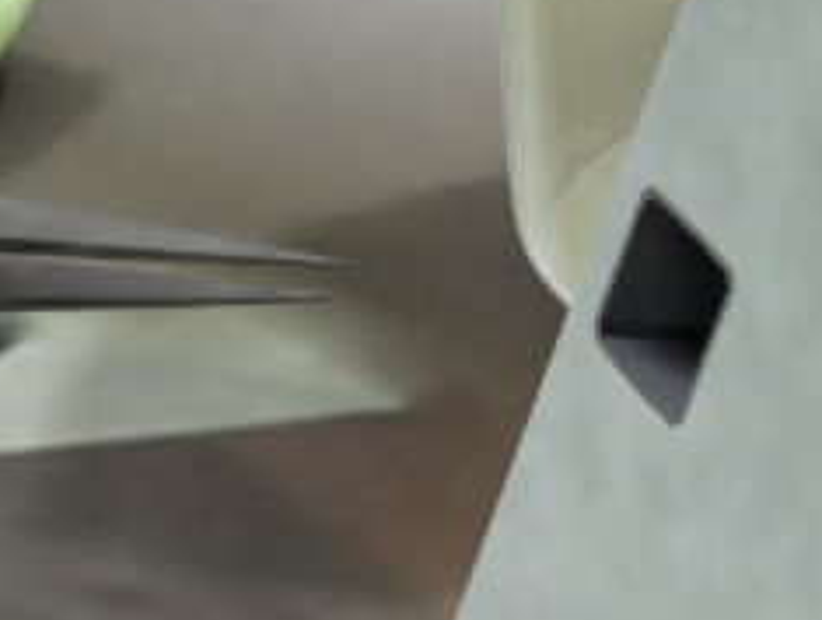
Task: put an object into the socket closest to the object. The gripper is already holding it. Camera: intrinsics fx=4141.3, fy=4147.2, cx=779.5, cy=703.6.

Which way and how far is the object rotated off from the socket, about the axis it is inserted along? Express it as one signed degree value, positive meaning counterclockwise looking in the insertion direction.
-6°
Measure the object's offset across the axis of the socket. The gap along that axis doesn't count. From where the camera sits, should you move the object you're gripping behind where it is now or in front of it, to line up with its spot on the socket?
Behind
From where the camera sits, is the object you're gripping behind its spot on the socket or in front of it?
In front
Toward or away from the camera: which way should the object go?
Away from the camera
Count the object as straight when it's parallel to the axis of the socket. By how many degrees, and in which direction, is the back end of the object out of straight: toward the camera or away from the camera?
3°, toward the camera
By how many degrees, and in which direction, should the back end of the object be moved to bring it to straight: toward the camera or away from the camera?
3°, away from the camera
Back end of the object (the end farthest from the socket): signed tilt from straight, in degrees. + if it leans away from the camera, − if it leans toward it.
-3°
